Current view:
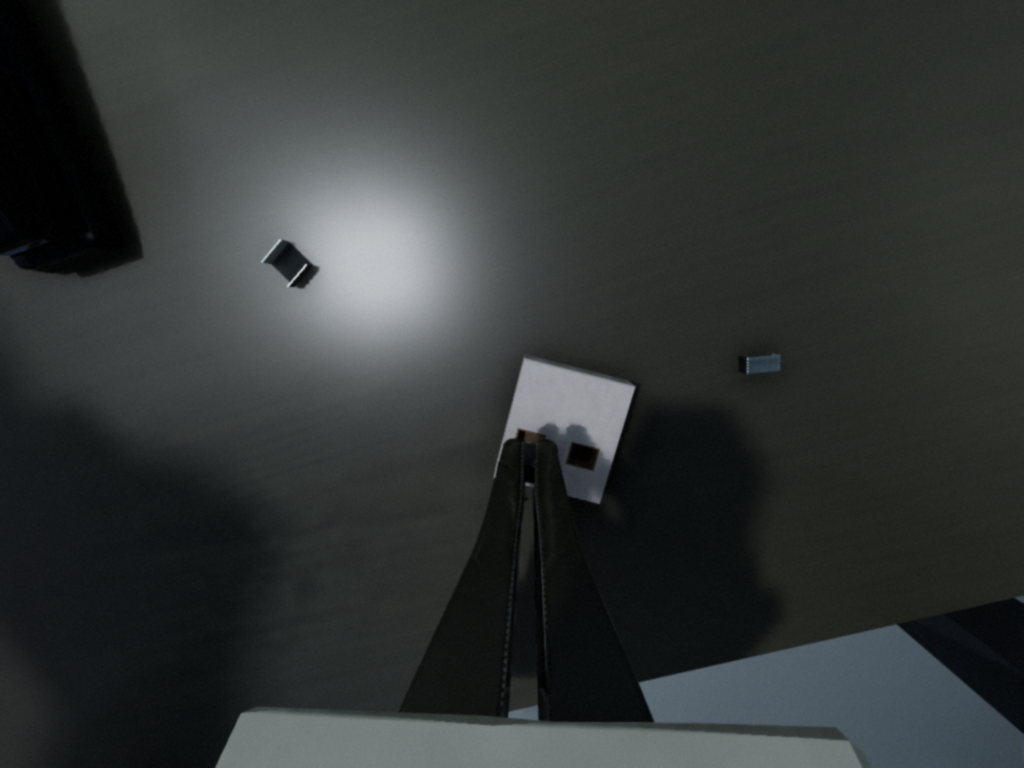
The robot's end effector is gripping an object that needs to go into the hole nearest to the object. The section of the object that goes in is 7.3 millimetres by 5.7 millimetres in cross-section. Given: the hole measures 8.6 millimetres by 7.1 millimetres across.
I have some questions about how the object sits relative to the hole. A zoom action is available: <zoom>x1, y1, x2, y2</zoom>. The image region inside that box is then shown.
<zoom>480, 380, 580, 480</zoom>
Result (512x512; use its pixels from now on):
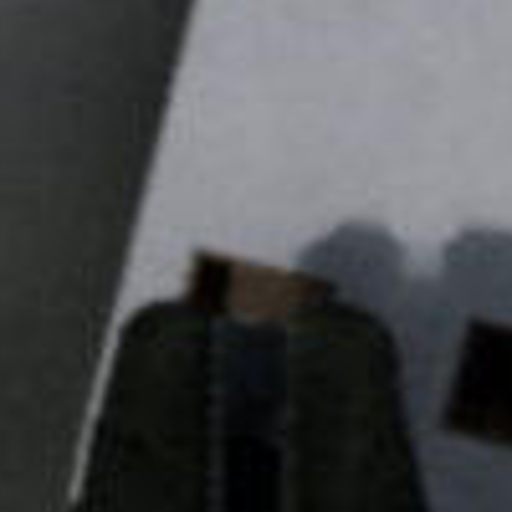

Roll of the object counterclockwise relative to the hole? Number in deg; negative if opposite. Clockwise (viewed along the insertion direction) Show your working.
Across its leading end, its midline runs from (192, 346) to (313, 372)
Matched to the hole, that would run from (192, 345) to (313, 373)
So it's rolled about 1° counterclockwise
Final answer: 1

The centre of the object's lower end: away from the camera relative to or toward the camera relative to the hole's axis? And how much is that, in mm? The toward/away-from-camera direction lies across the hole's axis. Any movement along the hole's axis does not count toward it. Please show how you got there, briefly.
Leading end at (253, 359), hole at (251, 321)
Gap along the axis ≈ 17.9 mm
Pushed straight in, it lands at (252, 274)
Its miss has a component of 47.3 px toward the camera
Scale that way ≈ 14.54 px/mm
Offset = 47.3 / 14.54 = 3.3 mm
Final answer: Toward, 3.3 mm

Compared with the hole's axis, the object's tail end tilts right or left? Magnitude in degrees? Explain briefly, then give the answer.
Leading end at (253, 359)
10 mm back along its center line: (251, 459)
If it were straight, that would be at (253, 417)
The difference has a component of 2.4 px left
At about 18.33 px/mm, that's 2.4 / 18.33 = 0.1 mm
Its tail end leans asin(0.1 / 10) = 1° that way, so its leading end points right
Final answer: Left, 1°

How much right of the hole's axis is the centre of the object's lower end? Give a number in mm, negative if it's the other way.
0.1

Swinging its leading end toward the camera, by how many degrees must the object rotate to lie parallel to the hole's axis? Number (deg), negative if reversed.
-15

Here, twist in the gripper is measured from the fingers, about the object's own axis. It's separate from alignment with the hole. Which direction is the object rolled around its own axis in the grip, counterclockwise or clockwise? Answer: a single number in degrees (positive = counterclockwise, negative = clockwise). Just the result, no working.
-12

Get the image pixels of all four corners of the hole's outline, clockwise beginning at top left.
(201, 256), (327, 288), (300, 387), (175, 355)

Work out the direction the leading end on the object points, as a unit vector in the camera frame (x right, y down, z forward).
[0.04, -0.42, 0.91]
